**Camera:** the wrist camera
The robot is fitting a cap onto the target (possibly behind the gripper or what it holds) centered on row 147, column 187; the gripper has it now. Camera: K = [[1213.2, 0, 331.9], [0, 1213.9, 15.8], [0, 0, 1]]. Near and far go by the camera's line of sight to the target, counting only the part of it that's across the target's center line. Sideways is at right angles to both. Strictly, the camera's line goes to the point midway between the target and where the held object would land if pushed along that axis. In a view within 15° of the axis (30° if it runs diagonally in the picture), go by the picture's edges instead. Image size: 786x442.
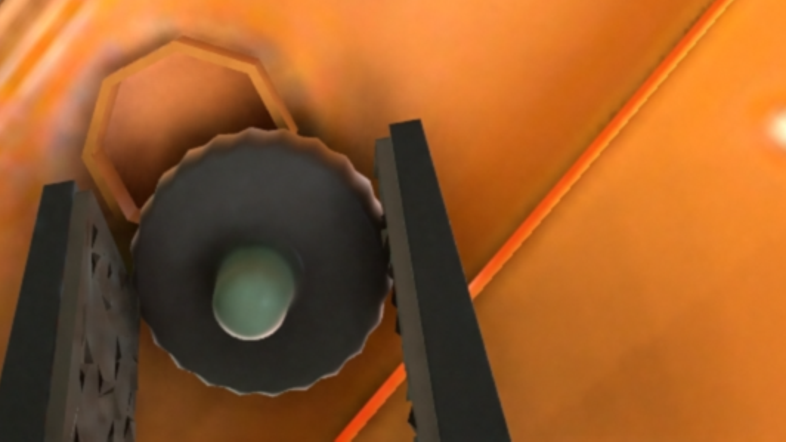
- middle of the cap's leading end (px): (265, 251)
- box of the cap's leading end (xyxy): [139, 125, 393, 375]
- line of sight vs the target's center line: 15 degrees
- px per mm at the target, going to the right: 7.0
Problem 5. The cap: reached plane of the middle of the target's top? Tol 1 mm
no
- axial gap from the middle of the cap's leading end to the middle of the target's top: 3.1 mm
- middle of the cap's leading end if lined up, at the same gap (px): (183, 152)
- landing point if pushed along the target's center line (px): (267, 245)
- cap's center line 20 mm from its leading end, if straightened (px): (249, 299)
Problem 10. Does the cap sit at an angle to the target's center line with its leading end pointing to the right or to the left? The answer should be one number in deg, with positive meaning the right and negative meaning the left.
-1
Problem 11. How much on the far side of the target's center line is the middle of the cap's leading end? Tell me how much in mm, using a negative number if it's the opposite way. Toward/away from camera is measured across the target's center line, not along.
7.2
